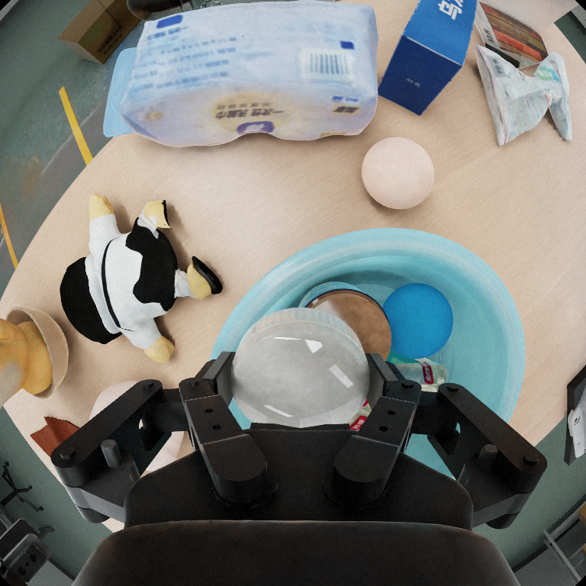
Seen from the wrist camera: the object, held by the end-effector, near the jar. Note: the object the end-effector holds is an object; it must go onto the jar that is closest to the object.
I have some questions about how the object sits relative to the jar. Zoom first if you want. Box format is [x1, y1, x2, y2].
[180, 240, 460, 520]
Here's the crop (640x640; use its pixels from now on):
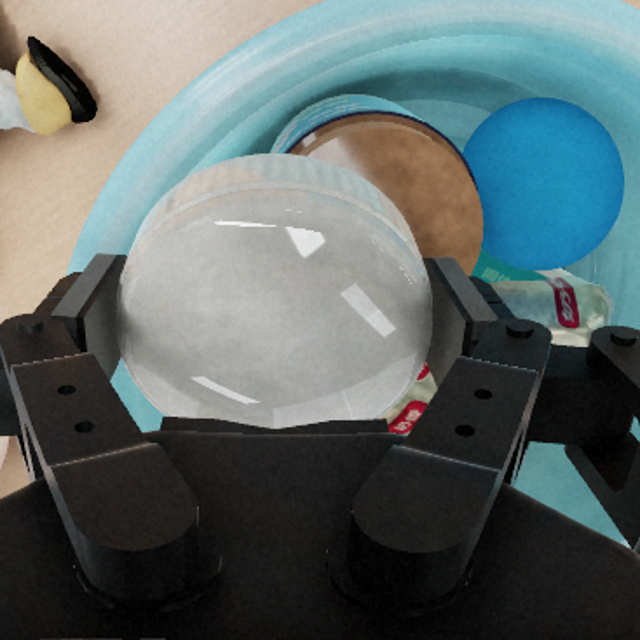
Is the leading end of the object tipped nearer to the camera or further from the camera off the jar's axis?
Nearer
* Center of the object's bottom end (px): (274, 288)
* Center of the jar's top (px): (378, 237)
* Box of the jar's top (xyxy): [268, 127, 483, 334]
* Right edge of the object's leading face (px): (419, 259)
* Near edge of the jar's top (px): (357, 129)
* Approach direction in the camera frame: [0.04, -0.14, 0.99]
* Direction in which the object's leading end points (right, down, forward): [0.02, -0.33, 0.94]
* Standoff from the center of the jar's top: 28 mm
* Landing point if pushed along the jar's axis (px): (275, 248)
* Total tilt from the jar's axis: 11 degrees
